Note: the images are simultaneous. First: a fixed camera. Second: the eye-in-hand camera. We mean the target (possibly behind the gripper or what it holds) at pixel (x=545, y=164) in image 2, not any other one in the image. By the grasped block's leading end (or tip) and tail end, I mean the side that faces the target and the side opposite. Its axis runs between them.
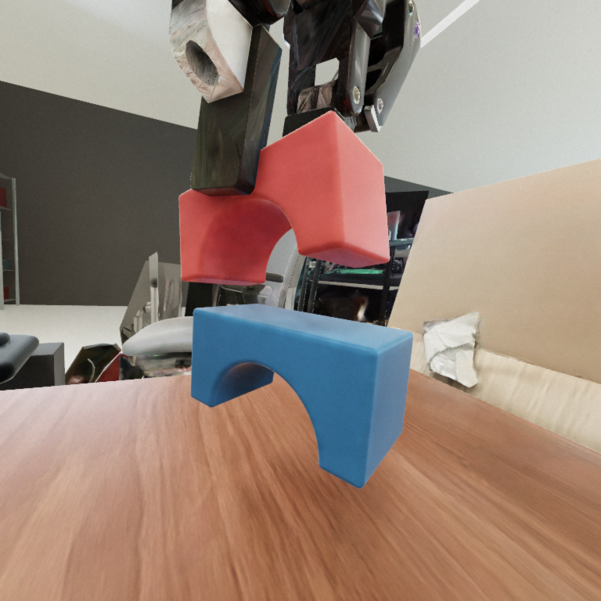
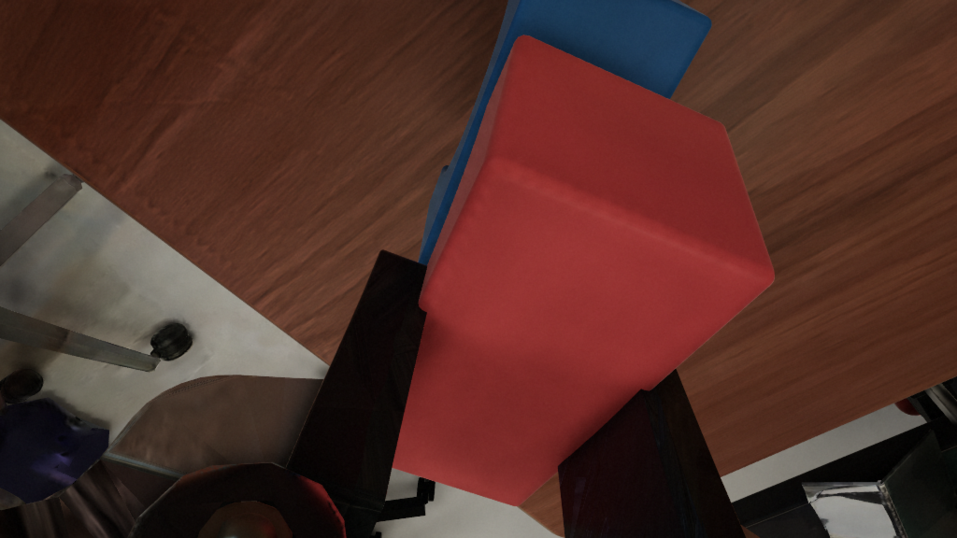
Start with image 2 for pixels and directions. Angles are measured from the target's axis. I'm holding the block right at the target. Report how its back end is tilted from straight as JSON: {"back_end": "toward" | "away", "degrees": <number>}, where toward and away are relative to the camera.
{"back_end": "away", "degrees": 8}
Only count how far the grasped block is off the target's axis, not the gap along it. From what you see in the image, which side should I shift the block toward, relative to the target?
The right
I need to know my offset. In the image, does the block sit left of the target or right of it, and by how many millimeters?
Left of it, 4.9 mm
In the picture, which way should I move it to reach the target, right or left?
right
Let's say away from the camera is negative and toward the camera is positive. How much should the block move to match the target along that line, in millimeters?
+6.7 mm
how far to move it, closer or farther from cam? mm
closer, 6.7 mm
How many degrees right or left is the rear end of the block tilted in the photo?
9° left.
